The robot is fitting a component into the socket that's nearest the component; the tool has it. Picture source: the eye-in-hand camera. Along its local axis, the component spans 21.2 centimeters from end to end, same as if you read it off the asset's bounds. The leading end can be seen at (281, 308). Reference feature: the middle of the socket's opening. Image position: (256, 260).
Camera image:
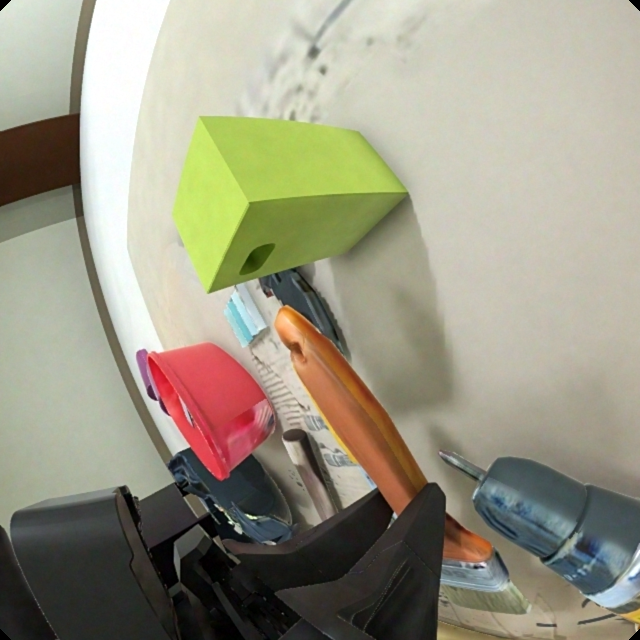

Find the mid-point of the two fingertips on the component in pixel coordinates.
(411, 490)
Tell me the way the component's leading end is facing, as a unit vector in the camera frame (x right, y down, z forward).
[-0.55, -0.83, 0.06]
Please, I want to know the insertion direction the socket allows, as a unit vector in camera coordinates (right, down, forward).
[-0.50, -0.86, 0.12]
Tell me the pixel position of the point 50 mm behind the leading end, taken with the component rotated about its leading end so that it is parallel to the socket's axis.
(346, 420)
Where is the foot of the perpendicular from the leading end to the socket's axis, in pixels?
(284, 310)
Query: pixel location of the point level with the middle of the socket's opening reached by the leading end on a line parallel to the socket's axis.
(252, 256)
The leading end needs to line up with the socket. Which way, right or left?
right
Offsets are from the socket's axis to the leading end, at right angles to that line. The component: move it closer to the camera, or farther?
Farther
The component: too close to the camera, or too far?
Too close
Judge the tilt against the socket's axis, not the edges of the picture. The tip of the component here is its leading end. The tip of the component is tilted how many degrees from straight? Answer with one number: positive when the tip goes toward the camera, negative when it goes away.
+3°
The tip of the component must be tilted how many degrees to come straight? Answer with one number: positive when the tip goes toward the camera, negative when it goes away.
-3°
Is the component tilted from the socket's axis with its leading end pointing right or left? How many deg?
left, 4°
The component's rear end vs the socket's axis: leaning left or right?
right
